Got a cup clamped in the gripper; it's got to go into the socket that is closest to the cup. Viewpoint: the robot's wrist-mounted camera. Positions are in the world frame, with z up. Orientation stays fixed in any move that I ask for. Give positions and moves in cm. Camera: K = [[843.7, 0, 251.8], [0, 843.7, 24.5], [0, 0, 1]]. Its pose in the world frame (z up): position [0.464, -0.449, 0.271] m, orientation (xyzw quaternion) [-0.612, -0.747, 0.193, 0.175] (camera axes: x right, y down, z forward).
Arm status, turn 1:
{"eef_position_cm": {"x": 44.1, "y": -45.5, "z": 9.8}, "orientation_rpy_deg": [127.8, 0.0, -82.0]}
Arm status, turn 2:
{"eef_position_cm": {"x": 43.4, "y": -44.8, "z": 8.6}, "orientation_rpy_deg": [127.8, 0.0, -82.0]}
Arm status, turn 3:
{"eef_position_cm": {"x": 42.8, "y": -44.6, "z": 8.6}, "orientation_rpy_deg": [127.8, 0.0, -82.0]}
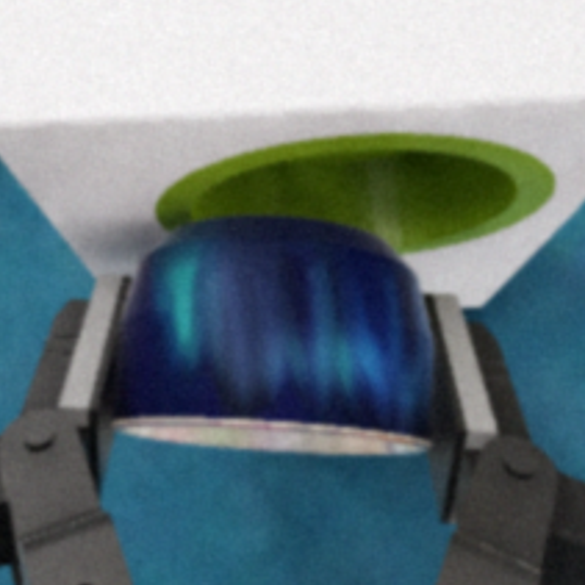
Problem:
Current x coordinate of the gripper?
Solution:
42.8 cm
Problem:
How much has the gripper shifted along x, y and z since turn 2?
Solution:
{"x": -0.6, "y": 0.2, "z": 0.0}
